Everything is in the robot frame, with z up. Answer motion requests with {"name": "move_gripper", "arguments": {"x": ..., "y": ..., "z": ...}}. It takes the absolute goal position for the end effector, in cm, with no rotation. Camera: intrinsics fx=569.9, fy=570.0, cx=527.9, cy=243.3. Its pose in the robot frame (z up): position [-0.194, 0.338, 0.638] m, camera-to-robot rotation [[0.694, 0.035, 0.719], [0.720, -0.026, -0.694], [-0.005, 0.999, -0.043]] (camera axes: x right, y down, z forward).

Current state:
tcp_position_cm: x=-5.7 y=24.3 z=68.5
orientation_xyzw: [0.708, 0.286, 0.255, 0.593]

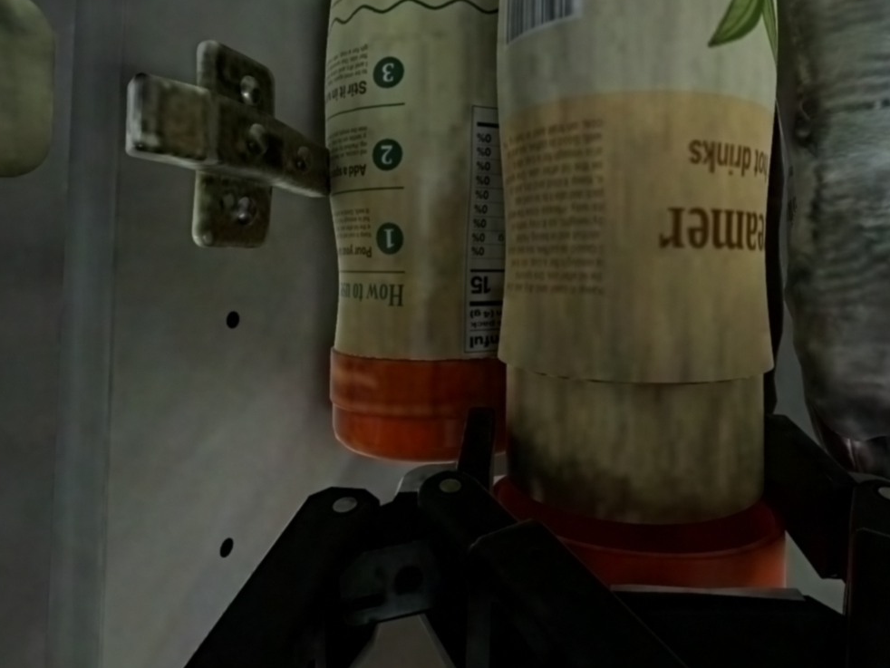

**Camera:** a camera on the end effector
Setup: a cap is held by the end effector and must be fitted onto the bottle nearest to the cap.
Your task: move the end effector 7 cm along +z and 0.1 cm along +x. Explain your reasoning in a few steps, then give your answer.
Now at x=-5.7 y=24.3 z=68.5
Move by x=0.1 y=0.0 z=7.0
x: -5.7 + 0.1 = -5.6
y: 24.3 + 0.0 = 24.3
z: 68.5 + 7.0 = 75.5
Final answer: {"name": "move_gripper", "arguments": {"x": -5.6, "y": 24.3, "z": 75.5}}
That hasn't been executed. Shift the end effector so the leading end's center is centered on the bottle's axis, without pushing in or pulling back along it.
{"name": "move_gripper", "arguments": {"x": -5.2, "y": 23.9, "z": 68.5}}
